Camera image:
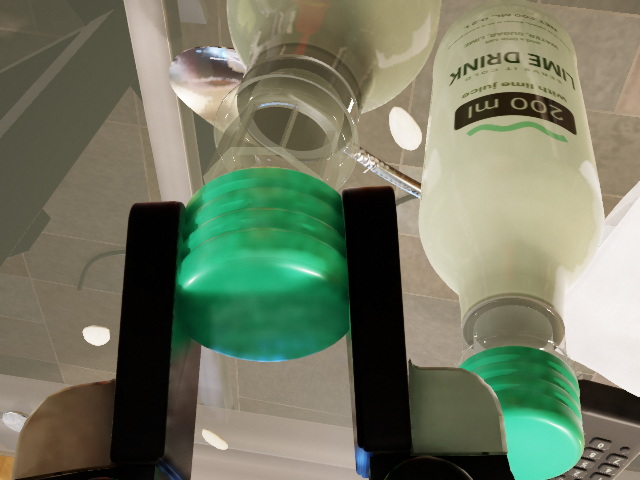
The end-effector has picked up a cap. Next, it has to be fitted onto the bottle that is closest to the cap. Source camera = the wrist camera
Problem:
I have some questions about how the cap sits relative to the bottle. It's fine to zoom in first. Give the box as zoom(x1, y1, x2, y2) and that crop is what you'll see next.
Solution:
zoom(100, 80, 380, 360)
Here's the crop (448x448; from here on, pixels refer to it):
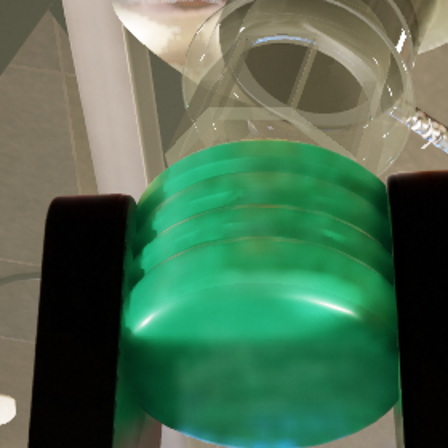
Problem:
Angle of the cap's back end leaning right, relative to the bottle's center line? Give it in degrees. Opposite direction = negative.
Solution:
12
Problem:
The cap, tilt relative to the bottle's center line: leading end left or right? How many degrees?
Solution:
left, 12°
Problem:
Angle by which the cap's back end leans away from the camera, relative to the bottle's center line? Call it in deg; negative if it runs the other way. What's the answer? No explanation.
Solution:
4
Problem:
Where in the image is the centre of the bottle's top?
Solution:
x=265, y=188
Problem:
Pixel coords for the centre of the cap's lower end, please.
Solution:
x=270, y=232
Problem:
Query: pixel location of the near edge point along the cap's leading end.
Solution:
x=307, y=136
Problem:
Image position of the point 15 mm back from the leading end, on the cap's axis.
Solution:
x=265, y=361
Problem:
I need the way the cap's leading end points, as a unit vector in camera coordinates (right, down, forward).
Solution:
[-0.02, -0.76, 0.65]
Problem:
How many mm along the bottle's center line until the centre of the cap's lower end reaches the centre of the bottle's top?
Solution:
6.4 mm
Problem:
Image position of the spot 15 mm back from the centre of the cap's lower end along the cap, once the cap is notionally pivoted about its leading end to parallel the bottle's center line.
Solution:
x=232, y=346
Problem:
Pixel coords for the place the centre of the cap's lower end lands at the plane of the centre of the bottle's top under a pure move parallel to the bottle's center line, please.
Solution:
x=285, y=191
